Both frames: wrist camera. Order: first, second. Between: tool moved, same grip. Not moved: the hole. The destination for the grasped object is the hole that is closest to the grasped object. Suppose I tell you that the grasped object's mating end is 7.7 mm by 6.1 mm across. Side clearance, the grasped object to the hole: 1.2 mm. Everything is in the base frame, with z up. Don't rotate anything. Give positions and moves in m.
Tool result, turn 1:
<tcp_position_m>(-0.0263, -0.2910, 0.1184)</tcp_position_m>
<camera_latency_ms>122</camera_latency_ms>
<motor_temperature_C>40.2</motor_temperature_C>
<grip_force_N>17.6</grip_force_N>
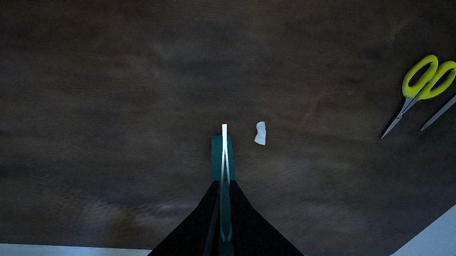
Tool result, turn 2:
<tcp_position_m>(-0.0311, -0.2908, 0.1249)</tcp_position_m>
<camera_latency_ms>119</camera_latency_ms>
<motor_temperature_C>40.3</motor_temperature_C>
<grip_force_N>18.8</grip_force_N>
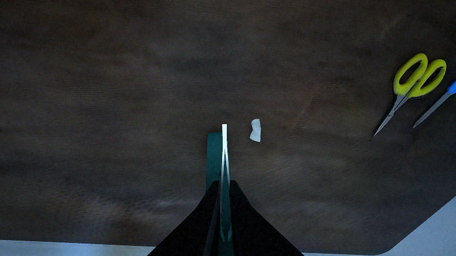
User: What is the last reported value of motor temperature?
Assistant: 40.3 C
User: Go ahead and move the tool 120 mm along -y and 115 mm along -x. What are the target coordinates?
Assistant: (-0.1461, -0.4108, 0.1249)
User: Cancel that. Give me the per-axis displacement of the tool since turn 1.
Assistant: (-0.0048, 0.0002, 0.0065)
